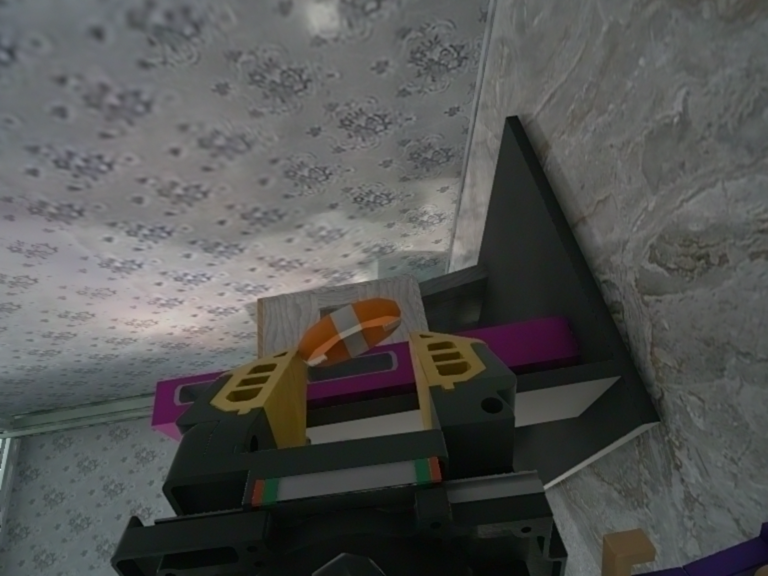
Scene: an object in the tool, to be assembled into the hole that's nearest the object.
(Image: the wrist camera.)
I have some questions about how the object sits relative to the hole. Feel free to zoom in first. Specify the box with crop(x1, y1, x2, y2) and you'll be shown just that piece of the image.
crop(280, 280, 470, 470)
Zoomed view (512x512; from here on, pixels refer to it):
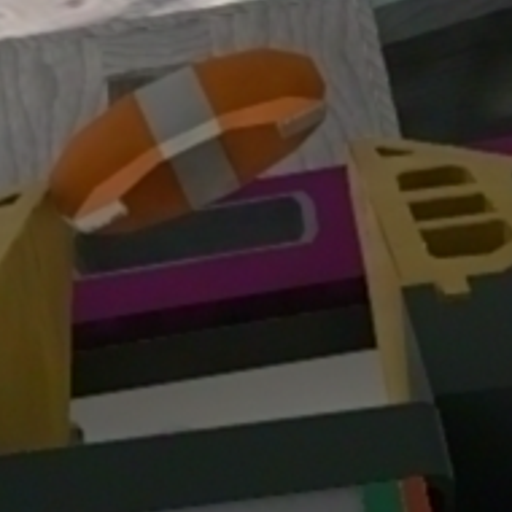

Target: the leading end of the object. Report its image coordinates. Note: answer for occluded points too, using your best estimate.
x=207, y=178

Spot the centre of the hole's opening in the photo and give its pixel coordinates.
x=188, y=235

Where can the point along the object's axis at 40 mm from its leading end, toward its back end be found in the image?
x=178, y=113

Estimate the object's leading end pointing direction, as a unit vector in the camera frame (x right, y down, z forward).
[0.05, 0.36, 0.93]

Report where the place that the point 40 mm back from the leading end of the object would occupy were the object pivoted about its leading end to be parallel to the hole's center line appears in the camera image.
x=176, y=66

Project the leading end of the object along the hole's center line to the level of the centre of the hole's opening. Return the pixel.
x=225, y=245

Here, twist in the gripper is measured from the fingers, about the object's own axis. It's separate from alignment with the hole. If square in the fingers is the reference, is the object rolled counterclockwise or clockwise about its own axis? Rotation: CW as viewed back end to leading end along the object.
Counterclockwise

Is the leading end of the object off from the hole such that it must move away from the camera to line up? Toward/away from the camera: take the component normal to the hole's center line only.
Yes

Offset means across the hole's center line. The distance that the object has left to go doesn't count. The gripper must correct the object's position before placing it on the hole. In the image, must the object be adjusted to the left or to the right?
To the left

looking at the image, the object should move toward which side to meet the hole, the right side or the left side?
the left side

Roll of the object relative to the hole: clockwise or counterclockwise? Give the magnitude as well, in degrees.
Counterclockwise, 17°

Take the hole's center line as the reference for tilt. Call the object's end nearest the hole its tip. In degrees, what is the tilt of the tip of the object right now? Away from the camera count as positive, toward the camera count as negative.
+11°

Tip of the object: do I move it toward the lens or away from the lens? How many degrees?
Toward the lens, 11°
